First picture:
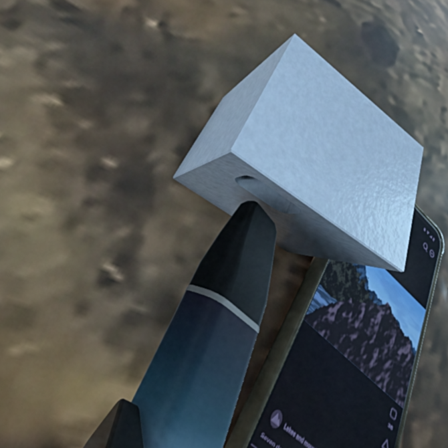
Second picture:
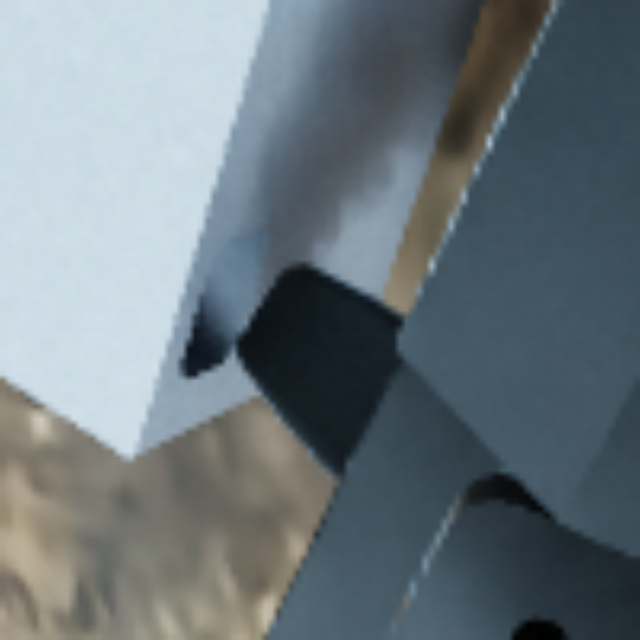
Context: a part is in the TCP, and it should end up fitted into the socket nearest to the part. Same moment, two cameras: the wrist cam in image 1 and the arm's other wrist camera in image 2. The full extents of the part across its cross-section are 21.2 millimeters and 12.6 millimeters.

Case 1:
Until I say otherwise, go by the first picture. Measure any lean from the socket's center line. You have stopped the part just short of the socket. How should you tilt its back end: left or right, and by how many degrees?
Left, 1.8°
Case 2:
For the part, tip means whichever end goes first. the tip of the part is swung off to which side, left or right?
left
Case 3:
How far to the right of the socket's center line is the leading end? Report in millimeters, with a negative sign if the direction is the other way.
0.3
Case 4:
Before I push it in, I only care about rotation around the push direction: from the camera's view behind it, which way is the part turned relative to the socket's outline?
Clockwise
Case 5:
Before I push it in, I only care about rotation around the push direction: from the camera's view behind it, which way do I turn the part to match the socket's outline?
Counterclockwise
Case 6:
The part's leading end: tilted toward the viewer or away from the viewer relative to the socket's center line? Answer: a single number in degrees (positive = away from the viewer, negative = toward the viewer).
11.0
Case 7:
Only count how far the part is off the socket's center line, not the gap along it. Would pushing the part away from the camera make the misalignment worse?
Yes
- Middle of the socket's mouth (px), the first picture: [267, 195]
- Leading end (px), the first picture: [261, 213]
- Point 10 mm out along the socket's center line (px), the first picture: [254, 226]
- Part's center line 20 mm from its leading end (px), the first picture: [235, 279]
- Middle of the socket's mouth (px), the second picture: [226, 302]
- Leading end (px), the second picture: [268, 307]
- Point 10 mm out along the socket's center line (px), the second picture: [286, 337]
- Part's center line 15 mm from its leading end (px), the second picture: [345, 372]
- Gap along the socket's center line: 5.2 mm
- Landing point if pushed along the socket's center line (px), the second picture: [237, 290]
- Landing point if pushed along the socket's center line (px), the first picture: [267, 198]
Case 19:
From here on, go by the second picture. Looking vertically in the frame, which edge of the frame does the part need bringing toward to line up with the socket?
The bottom edge
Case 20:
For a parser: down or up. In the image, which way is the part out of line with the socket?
up
